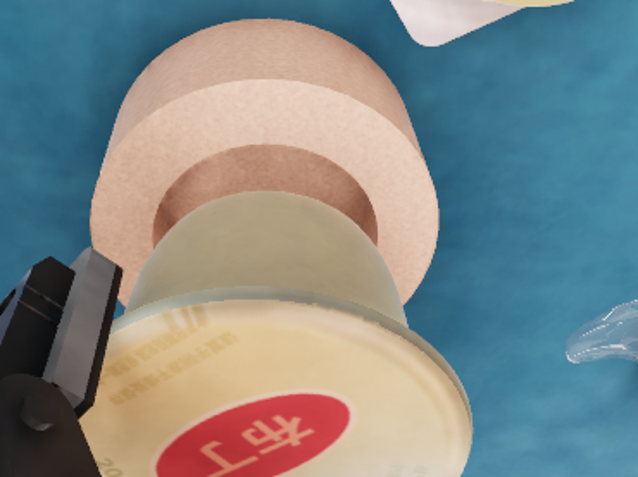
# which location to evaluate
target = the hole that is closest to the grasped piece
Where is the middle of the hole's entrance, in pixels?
[265, 244]
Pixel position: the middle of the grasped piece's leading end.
[268, 283]
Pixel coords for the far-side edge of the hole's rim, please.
[267, 326]
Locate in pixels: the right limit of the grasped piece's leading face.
[380, 283]
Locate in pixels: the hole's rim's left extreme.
[153, 247]
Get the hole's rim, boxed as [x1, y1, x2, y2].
[152, 144, 378, 325]
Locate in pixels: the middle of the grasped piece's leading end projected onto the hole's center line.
[267, 321]
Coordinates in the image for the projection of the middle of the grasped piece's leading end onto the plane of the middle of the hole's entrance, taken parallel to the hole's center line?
[265, 207]
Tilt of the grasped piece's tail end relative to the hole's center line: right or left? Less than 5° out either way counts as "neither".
neither
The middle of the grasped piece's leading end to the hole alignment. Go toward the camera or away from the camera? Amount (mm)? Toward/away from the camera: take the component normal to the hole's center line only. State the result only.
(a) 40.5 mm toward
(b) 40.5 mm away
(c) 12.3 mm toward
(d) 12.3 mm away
d
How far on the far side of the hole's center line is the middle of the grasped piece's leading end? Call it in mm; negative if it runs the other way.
-12.3
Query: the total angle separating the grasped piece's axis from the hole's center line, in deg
3
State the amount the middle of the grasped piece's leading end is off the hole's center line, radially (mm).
12.3
